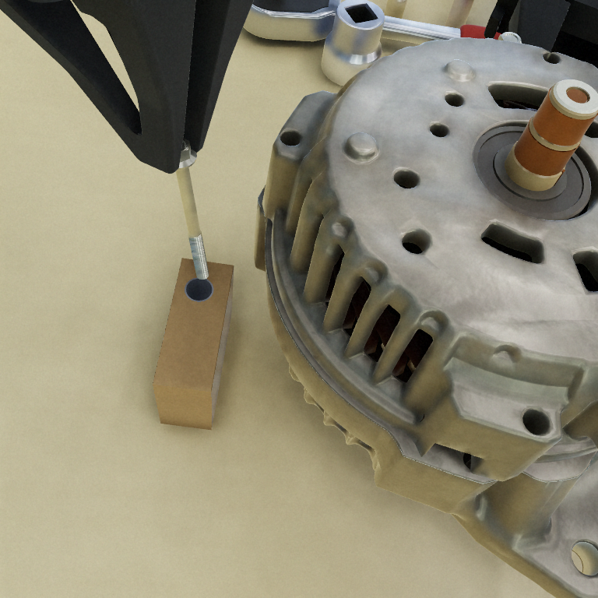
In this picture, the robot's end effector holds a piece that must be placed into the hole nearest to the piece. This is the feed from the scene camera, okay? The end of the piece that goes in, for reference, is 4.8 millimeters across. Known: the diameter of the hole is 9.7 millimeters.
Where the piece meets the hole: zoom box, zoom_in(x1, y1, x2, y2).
zoom_in(130, 200, 250, 320)
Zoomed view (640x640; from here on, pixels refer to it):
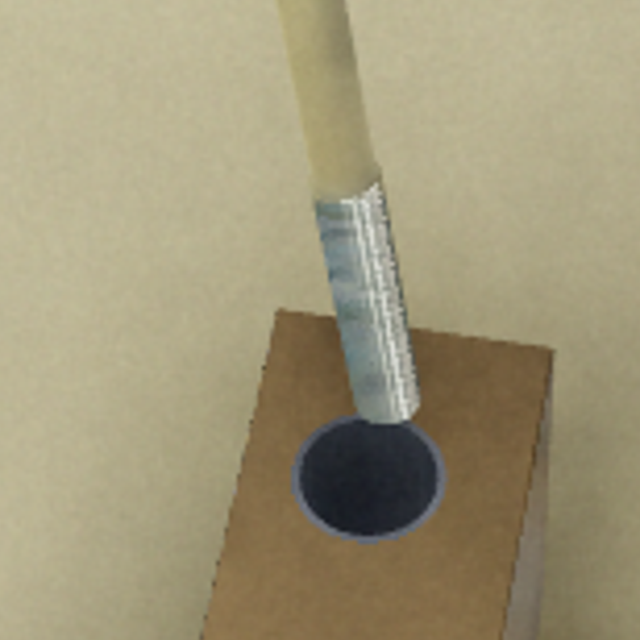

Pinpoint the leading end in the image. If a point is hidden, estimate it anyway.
(389, 403)

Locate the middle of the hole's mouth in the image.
(369, 476)

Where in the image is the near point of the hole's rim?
(370, 536)

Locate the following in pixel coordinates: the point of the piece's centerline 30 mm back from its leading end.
(332, 115)

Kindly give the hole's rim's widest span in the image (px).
140 px

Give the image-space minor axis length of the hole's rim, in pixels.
117 px

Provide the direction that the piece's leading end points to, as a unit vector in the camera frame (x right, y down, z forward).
[0.00, 0.59, 0.81]

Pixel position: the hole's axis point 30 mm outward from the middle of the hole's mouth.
(360, 229)

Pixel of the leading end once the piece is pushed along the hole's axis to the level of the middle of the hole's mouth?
(389, 414)

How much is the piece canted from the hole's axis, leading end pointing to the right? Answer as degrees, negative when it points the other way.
6

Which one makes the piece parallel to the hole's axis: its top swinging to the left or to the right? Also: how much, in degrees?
Right, 6 deg

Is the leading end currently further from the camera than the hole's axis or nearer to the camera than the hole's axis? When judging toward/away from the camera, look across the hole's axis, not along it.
Further

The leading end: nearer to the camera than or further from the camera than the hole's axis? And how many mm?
Further, 5.2 mm

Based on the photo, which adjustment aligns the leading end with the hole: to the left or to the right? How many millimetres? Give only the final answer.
Left, 1.6 mm

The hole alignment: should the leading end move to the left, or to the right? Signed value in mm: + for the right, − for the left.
-1.6

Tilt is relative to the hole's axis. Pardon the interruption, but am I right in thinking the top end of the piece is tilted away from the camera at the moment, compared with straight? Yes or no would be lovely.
Yes

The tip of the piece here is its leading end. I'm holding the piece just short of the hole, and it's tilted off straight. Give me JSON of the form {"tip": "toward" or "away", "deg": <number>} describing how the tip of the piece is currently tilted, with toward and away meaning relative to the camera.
{"tip": "toward", "deg": 6}
